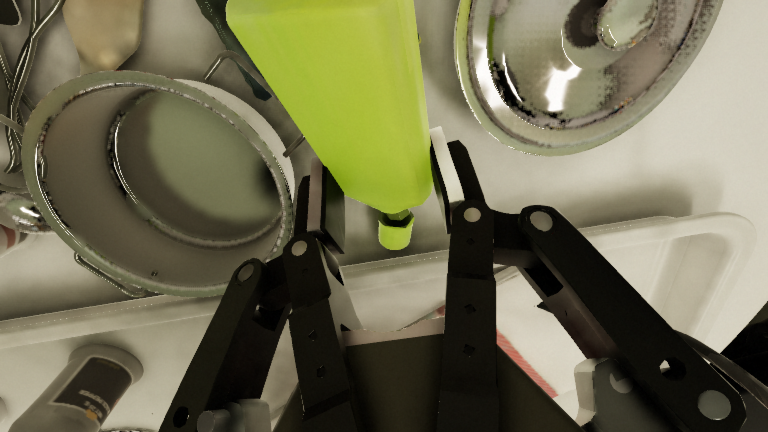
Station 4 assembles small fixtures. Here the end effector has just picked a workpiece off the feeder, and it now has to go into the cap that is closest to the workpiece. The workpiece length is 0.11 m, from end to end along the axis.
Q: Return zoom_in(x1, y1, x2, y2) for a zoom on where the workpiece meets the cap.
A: zoom_in(330, 120, 450, 240)
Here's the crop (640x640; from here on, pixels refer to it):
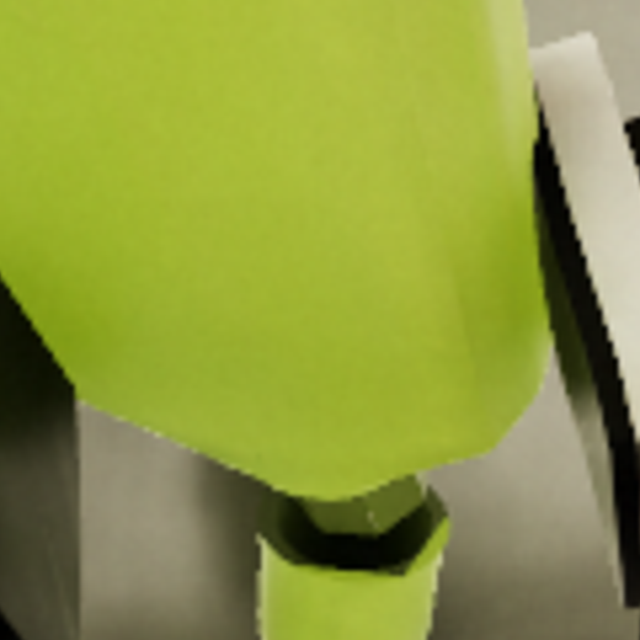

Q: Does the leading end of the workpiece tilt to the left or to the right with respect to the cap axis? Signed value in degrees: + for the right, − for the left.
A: 12

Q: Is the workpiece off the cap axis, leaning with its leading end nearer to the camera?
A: no

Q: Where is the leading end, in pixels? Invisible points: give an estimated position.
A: (361, 470)

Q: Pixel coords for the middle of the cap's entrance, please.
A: (353, 518)

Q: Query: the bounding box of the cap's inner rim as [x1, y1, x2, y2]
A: [274, 469, 432, 571]

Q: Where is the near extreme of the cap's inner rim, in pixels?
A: (348, 571)

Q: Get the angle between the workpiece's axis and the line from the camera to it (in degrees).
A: 28

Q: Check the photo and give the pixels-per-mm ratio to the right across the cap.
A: 9.8

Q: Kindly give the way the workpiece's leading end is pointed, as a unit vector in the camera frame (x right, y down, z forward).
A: [0.21, 0.41, 0.89]

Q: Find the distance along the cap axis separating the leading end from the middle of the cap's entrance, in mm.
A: 6.0

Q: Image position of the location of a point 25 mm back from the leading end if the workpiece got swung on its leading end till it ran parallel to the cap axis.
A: (381, 253)

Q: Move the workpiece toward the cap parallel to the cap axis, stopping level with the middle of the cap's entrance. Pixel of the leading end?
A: (356, 516)

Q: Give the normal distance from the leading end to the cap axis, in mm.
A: 0.4
